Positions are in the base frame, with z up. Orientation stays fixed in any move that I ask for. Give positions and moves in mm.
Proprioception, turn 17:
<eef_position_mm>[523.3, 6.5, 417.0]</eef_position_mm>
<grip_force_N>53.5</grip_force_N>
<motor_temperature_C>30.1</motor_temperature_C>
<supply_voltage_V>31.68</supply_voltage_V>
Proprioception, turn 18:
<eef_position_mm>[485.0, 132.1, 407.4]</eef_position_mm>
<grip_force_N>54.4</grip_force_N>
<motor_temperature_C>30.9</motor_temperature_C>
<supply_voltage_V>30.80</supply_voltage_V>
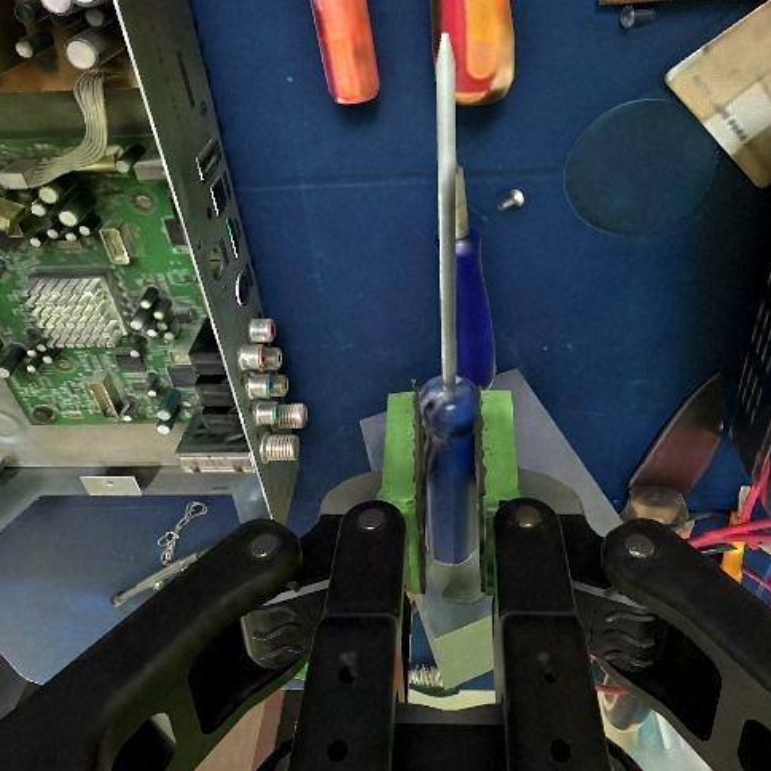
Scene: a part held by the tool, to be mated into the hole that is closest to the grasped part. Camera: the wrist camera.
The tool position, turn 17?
[523.3, 6.5, 417.0]
